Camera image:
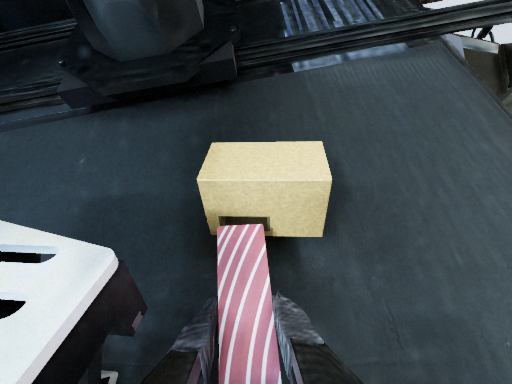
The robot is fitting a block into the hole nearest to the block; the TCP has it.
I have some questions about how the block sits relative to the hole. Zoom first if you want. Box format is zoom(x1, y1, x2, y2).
zoom(100, 134, 350, 384)
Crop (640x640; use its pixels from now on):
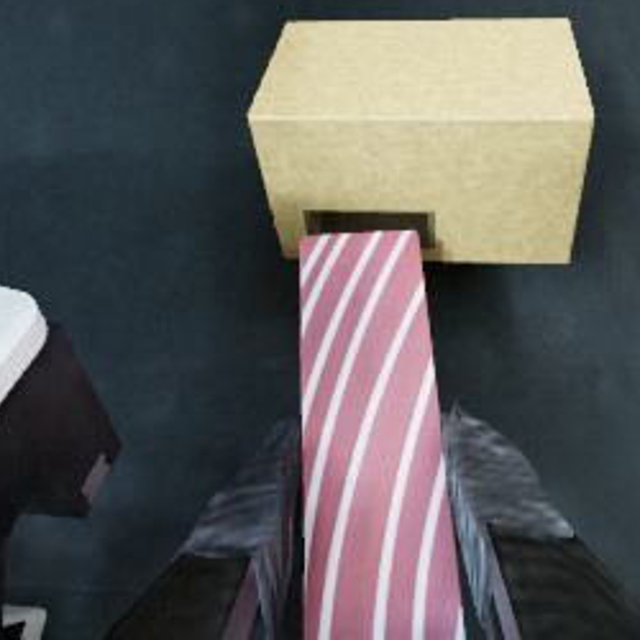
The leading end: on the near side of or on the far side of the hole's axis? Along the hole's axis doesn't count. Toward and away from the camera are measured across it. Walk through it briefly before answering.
Leading end at (359, 240), hole at (370, 229)
Gap along the axis ≈ 5.6 mm
Pushed straight in, it lands at (362, 222)
Its miss has a component of 6.2 px to the near side
Scale that way ≈ 3.03 px/mm
Offset = 6.2 / 3.03 = 2.0 mm
=> Near side
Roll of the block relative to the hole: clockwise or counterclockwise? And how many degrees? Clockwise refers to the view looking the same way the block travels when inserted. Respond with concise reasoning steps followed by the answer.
Across its leading end, its midline runs from (301, 244) to (416, 236)
Matched to the hole, that would run from (302, 246) to (416, 234)
So it's rolled about 4° clockwise
=> 4° clockwise
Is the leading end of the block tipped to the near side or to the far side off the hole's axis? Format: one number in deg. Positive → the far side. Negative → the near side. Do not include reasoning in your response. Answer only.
-14
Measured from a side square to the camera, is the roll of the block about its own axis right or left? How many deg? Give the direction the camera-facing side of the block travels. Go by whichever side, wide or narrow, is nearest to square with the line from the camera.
0°
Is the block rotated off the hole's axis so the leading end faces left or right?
Left
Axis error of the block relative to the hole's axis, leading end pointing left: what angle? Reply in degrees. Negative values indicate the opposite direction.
+11
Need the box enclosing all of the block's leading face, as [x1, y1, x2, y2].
[299, 226, 417, 254]
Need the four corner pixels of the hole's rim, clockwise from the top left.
(309, 211), (428, 213), (429, 246), (315, 244)
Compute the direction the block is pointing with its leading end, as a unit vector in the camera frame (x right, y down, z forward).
[-0.09, -0.81, 0.57]
